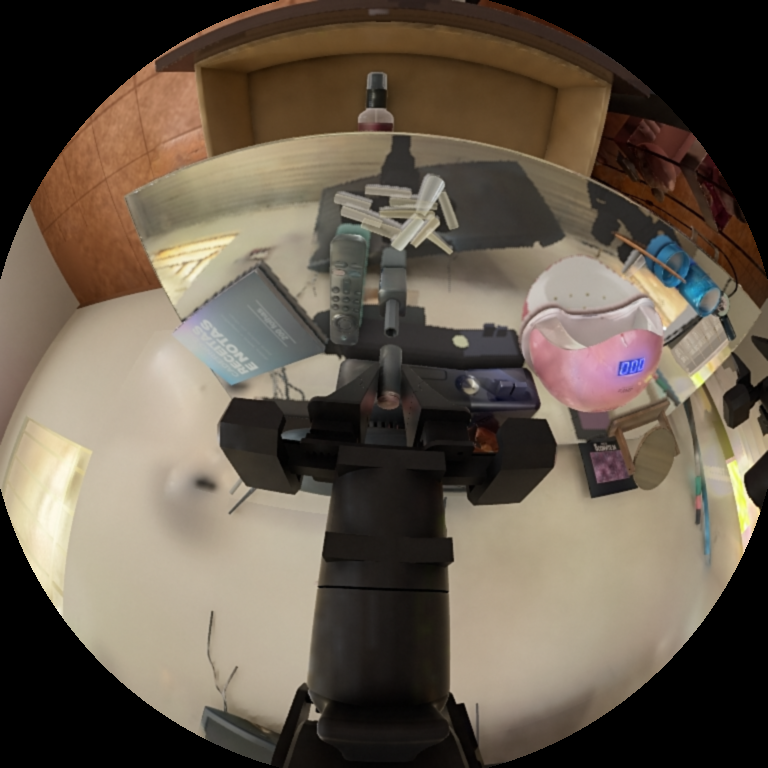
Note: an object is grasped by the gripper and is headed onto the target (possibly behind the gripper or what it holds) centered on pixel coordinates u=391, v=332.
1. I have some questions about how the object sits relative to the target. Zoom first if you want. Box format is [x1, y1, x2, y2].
[320, 290, 430, 400]
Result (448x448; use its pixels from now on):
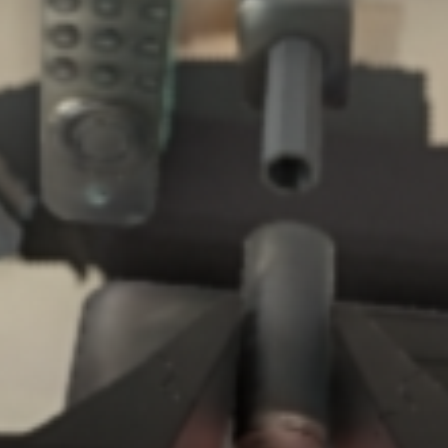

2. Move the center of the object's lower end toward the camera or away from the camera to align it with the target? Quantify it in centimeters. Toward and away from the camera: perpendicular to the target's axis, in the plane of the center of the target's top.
away, 0.17 cm

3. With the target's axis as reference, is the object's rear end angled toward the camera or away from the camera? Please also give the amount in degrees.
away, 6.9°

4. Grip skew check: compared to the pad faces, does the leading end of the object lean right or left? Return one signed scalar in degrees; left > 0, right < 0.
0.0
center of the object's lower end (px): (289, 248)
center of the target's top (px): (290, 173)
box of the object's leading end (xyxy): [245, 221, 333, 273]
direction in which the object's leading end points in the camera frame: [0.06, -0.87, 0.49]
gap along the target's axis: 2.31 cm
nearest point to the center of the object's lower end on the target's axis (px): (286, 254)
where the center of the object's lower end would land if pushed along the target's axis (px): (293, 167)
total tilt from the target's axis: 6.9°
